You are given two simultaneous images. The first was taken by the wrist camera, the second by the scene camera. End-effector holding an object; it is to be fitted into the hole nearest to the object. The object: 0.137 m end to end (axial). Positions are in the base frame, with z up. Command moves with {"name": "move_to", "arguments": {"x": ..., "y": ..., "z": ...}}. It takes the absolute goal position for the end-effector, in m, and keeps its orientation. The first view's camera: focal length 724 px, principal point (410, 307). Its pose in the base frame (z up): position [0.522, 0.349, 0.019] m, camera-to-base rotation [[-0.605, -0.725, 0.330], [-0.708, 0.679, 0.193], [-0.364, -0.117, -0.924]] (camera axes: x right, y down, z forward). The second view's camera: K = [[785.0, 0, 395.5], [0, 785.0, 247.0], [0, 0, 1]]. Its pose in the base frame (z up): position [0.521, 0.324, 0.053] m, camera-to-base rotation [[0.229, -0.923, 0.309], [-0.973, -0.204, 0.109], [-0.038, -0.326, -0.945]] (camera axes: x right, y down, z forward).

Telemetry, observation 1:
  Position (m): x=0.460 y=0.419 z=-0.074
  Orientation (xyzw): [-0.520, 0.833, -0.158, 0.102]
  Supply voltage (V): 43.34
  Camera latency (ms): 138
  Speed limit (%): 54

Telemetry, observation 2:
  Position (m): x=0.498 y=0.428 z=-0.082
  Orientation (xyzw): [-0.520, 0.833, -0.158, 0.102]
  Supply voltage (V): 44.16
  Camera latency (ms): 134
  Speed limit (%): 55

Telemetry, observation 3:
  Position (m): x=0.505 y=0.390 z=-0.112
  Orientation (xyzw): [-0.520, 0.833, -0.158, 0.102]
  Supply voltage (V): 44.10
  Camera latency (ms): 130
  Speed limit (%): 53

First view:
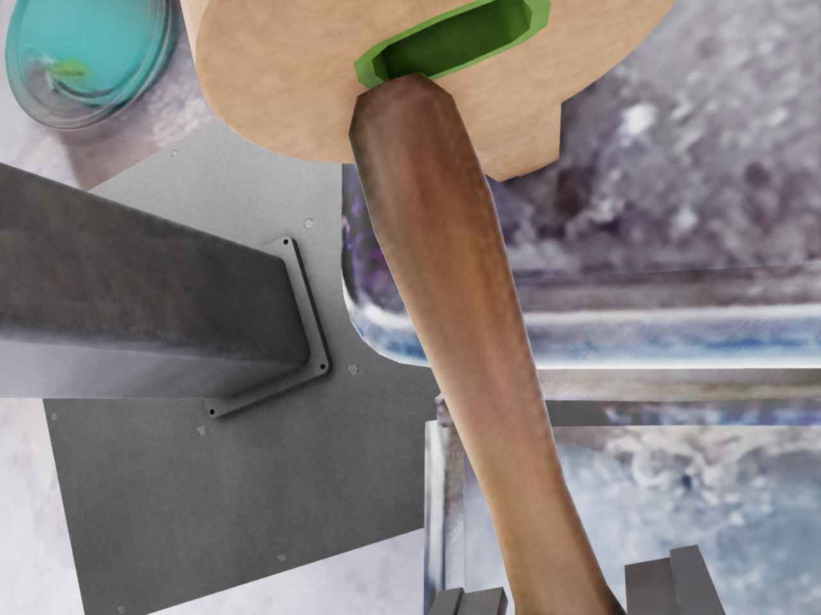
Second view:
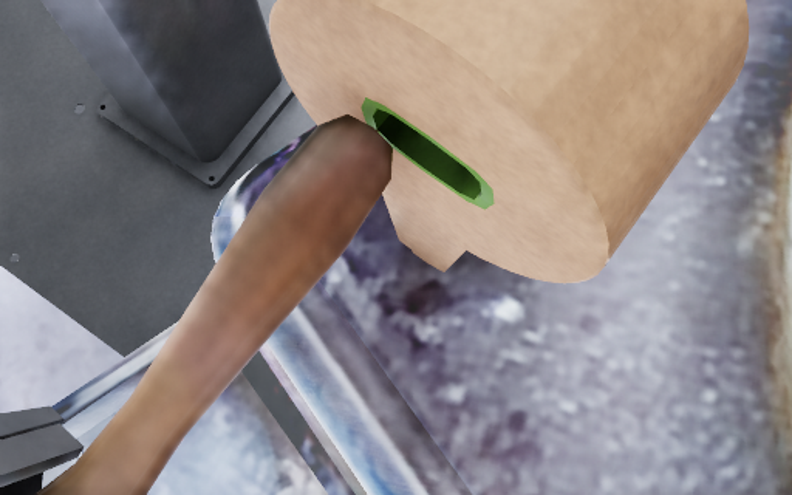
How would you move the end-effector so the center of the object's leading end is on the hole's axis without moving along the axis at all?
{"name": "move_to", "arguments": {"x": 0.500, "y": 0.380, "z": -0.114}}
